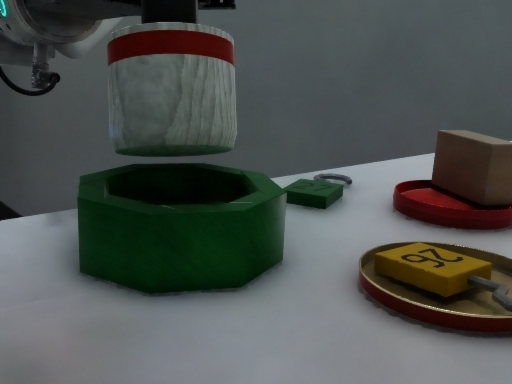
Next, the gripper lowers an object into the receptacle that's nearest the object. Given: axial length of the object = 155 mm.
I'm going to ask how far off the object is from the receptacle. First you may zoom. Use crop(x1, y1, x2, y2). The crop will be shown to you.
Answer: crop(40, 0, 330, 290)
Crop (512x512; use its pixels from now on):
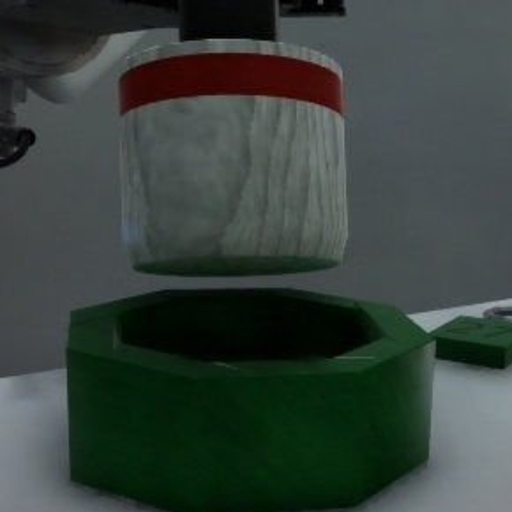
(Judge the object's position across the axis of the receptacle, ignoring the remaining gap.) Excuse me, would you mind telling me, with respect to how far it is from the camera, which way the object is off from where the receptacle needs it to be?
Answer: Too far from the camera
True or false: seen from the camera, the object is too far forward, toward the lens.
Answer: False
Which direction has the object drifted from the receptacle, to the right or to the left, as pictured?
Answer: It has drifted to the left.
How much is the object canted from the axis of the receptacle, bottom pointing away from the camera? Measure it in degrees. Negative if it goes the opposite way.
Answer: -16.5
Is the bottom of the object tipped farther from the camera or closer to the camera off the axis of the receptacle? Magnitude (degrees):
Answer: 16.5 degrees closer
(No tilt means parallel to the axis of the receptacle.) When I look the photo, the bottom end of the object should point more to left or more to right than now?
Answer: left
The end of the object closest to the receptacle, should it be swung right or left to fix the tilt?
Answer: It should be swung left.
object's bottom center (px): (238, 267)
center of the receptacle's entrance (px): (249, 324)
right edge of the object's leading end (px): (341, 264)
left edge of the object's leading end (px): (131, 270)
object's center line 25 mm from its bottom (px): (234, 162)
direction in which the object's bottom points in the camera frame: [0.04, 1.00, -0.02]
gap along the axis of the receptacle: 8.7 mm
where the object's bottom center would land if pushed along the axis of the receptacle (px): (237, 303)
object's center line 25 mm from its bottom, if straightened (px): (239, 160)
